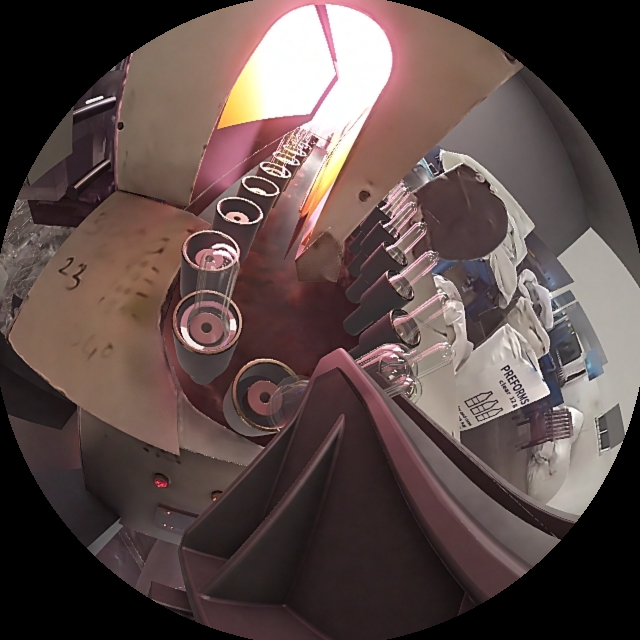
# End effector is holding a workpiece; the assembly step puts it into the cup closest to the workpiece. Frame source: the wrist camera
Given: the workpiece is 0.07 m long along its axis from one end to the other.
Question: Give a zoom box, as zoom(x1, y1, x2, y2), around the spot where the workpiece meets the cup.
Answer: zoom(200, 250, 510, 560)
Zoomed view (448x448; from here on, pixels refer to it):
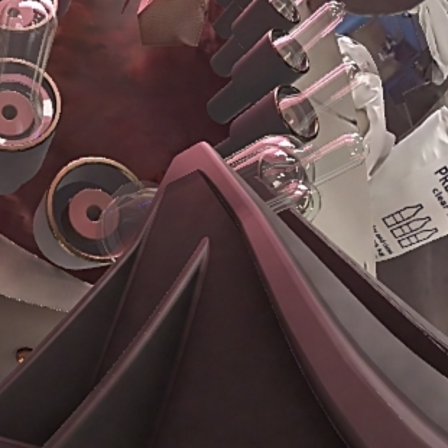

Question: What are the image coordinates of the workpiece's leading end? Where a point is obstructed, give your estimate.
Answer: (129, 237)

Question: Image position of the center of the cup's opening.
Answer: (101, 208)

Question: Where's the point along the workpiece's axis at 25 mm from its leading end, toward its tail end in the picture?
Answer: (174, 219)

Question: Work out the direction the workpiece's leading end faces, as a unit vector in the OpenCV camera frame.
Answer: [-0.59, 0.51, 0.62]

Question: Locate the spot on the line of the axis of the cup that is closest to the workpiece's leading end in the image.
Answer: (105, 206)

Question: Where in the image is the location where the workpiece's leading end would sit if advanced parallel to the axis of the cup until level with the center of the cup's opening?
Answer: (125, 238)

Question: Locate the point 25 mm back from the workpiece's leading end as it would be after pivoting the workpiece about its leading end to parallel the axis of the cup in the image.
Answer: (163, 223)

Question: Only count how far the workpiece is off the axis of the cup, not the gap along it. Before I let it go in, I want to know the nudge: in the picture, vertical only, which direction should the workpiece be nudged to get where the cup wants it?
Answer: Up

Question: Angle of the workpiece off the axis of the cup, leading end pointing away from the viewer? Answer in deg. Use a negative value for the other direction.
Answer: -9

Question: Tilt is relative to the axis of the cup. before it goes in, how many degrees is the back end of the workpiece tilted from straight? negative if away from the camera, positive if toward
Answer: -9°

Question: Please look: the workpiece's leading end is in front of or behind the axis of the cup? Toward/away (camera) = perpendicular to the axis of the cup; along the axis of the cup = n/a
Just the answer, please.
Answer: Behind

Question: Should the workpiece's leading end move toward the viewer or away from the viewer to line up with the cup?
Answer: Toward
